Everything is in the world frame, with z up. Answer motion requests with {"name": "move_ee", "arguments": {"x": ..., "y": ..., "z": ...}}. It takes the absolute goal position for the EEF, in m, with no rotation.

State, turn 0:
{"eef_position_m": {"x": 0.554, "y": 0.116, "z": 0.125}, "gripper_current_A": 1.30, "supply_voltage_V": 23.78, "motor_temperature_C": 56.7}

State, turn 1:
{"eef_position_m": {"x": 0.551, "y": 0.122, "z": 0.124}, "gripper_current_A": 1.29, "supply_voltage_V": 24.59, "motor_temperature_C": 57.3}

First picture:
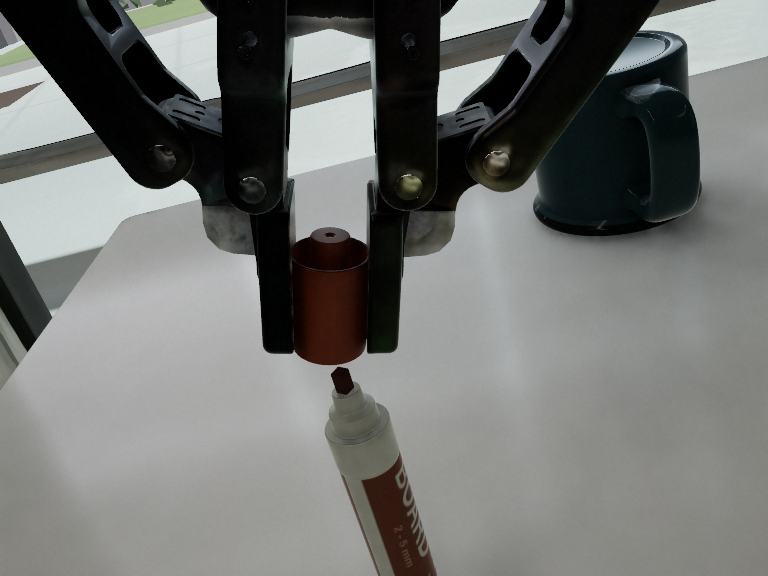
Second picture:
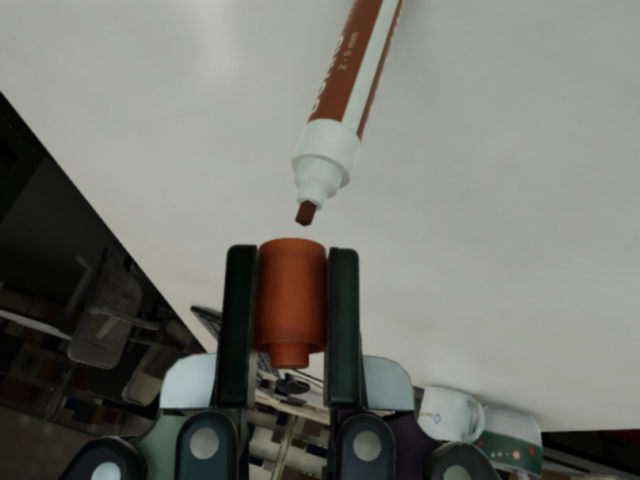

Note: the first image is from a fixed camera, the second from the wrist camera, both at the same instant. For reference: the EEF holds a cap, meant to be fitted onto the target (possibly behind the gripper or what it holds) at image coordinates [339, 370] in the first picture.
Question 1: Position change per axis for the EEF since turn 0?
{"x": -0.003, "y": 0.006, "z": -0.001}

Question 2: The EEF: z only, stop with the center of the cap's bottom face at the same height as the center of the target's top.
{"name": "move_ee", "arguments": {"x": 0.551, "y": 0.122, "z": 0.116}}

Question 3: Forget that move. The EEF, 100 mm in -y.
{"name": "move_ee", "arguments": {"x": 0.551, "y": 0.022, "z": 0.124}}
